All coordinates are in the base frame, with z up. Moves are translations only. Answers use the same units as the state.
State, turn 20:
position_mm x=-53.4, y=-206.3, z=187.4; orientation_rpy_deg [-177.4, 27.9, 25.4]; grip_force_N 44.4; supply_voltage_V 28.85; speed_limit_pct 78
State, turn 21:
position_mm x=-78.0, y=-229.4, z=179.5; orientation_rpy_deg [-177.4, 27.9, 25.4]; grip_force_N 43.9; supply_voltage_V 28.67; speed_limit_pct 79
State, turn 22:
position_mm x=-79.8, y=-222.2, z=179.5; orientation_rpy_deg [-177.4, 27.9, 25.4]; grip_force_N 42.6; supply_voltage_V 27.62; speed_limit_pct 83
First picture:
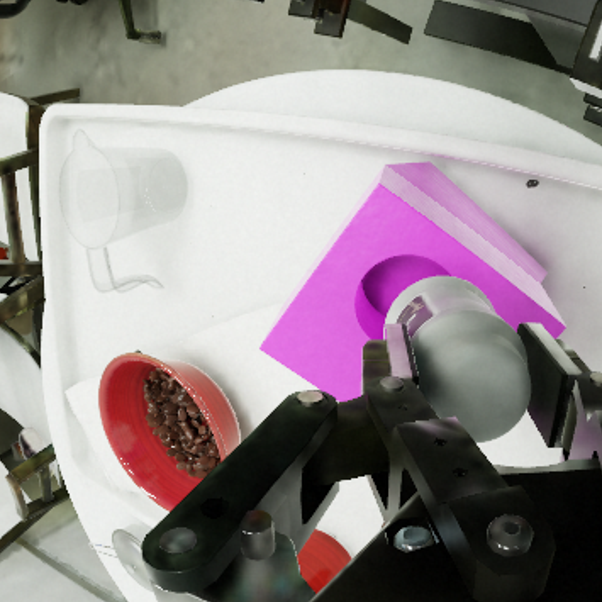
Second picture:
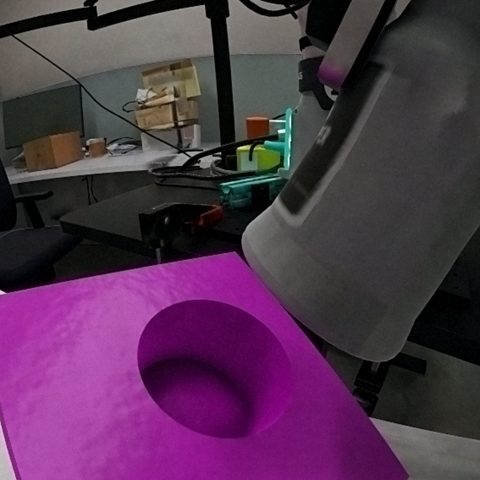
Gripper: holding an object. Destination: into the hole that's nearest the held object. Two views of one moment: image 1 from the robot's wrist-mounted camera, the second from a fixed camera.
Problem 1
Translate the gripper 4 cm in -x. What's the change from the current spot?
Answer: x=-40.0, y=0.0, z=0.0
